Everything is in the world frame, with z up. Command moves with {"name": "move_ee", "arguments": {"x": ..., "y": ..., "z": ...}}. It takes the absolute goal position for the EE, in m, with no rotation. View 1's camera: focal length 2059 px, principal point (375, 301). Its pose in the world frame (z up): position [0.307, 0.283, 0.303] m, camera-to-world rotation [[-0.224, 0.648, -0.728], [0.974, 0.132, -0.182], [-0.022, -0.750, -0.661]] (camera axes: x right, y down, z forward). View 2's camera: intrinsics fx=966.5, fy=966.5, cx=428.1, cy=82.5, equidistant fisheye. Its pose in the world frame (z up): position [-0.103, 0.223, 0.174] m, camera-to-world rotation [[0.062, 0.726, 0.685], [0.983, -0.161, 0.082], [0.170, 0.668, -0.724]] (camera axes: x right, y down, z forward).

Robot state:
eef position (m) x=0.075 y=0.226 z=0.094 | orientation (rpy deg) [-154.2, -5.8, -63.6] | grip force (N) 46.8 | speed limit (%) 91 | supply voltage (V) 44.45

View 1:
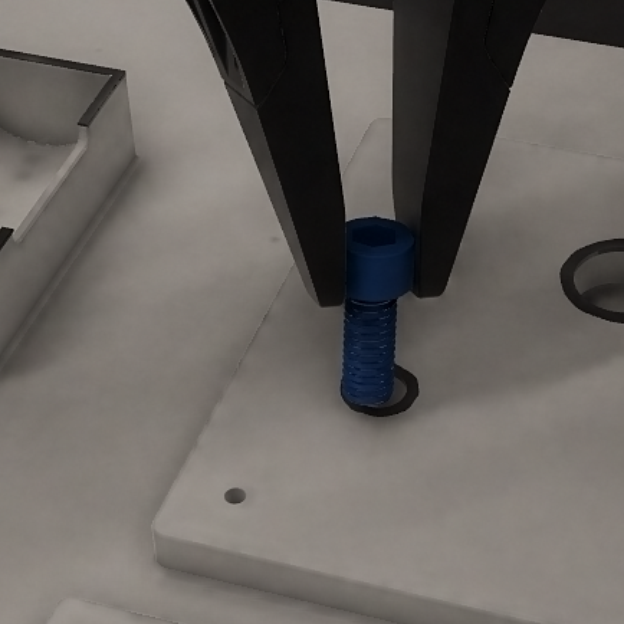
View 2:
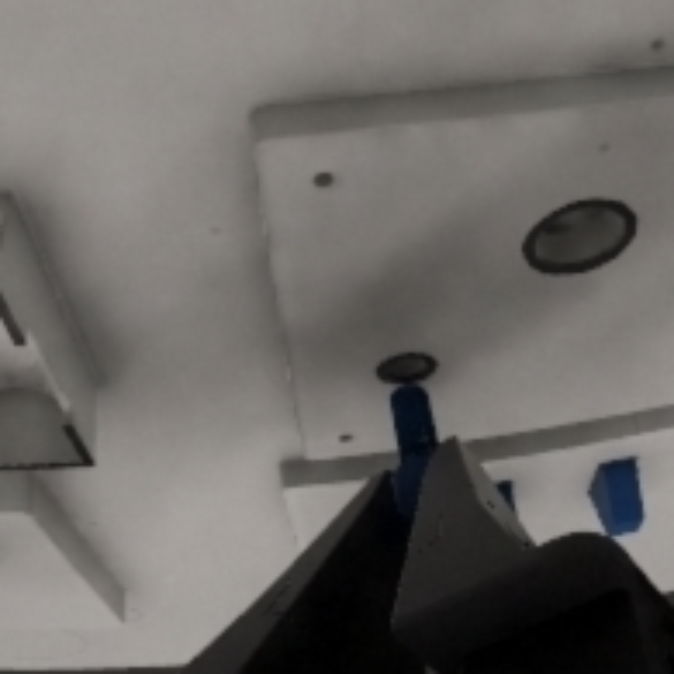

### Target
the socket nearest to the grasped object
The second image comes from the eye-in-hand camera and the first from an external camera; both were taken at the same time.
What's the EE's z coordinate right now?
0.094
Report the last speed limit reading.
91%
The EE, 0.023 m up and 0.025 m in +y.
{"name": "move_ee", "arguments": {"x": 0.075, "y": 0.251, "z": 0.117}}
